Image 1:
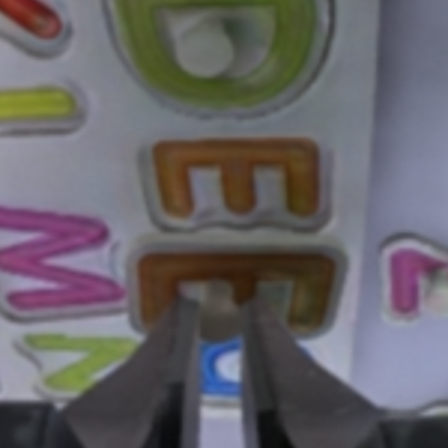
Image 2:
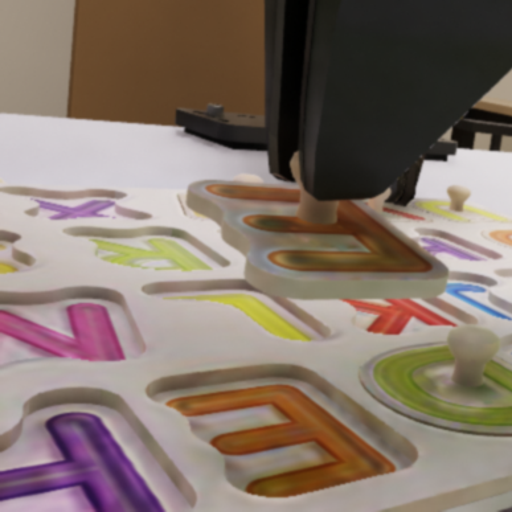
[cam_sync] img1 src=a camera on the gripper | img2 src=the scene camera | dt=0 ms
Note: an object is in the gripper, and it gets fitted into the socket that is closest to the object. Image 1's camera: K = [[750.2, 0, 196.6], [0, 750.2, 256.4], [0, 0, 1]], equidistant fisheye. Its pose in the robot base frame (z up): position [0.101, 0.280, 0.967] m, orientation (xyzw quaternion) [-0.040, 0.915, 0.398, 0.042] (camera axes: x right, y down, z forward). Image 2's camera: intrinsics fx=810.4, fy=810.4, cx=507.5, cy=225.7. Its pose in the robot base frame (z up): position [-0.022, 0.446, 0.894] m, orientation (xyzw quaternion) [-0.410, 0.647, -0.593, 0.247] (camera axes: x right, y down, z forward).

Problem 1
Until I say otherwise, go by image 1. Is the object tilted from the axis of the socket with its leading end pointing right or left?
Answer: Left
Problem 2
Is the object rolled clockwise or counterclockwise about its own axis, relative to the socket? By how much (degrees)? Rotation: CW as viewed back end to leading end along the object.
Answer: 8 degrees clockwise
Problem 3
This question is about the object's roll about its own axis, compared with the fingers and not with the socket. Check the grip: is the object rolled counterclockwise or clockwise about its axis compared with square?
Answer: Clockwise
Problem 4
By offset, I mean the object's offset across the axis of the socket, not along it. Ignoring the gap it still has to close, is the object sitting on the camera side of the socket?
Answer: Yes
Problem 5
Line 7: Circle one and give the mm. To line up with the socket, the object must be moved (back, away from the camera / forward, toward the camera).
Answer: Back, away from the camera, 0.7 mm
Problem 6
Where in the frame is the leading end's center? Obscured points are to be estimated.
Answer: [234, 285]
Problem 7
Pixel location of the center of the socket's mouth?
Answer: [236, 187]
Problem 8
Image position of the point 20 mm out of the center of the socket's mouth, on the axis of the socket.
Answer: [229, 248]
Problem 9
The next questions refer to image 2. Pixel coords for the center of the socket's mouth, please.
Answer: [279, 418]
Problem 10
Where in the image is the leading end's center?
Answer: [310, 243]
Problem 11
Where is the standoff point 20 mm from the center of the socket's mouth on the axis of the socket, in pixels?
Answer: [294, 305]
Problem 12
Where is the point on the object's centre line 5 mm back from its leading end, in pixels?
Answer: [315, 213]
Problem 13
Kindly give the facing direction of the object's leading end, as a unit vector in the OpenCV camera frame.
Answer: [-0.23, 0.94, 0.25]
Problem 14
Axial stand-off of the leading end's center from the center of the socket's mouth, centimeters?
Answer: 3.11 cm
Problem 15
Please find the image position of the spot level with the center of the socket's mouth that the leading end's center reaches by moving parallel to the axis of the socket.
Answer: [287, 422]
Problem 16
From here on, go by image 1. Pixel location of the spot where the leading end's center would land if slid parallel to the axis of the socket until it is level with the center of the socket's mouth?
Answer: [244, 186]
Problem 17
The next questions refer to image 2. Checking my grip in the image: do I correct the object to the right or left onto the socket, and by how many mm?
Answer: Left, 1.3 mm
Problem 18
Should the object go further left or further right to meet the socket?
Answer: left
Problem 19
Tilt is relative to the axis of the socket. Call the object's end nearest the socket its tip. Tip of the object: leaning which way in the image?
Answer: Left
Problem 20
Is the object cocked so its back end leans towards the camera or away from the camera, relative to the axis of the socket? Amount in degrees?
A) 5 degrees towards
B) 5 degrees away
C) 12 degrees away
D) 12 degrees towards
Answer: A
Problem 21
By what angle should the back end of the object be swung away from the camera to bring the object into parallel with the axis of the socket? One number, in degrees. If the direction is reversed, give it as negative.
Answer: 5
